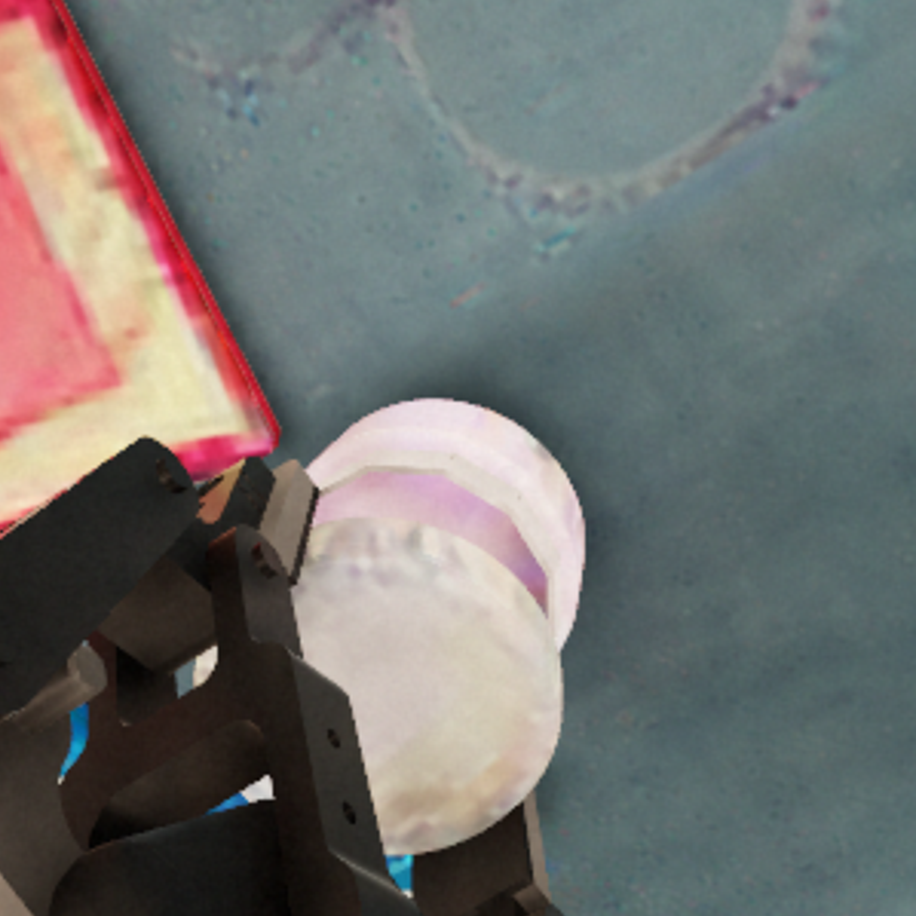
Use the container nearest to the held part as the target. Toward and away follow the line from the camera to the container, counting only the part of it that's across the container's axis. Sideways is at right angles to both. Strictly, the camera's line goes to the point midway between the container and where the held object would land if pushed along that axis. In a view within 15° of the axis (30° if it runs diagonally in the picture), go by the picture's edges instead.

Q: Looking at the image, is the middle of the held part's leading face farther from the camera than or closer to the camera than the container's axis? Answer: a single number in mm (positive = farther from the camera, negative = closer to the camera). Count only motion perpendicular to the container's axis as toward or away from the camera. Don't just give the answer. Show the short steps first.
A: Leading end at [382, 674], container at [412, 600]
Gap along the axis ≈ 17.8 mm
Pushed straight on, it lands at [409, 620]
Its miss has a component of 19.1 px farther from the camera
Scale that way ≈ 4.68 px/mm
Offset = 19.1 / 4.68 = 4.1 mm
Answer: 4.1
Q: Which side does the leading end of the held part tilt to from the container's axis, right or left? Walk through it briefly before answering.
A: Leading end at [382, 674]
10 mm back along its center line: [373, 712]
If it were straight, that would be at [364, 709]
The difference has a component of 9.3 px right
At about 6.24 px/mm, that's 9.3 / 6.24 = 1.5 mm
Its rear end leans asin(1.5 / 10) = 9° that way, so its leading end points left
Answer: Left
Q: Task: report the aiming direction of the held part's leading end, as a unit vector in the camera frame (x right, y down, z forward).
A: [0.06, -0.33, 0.94]
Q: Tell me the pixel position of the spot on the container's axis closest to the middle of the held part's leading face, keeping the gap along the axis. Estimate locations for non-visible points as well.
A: [385, 653]
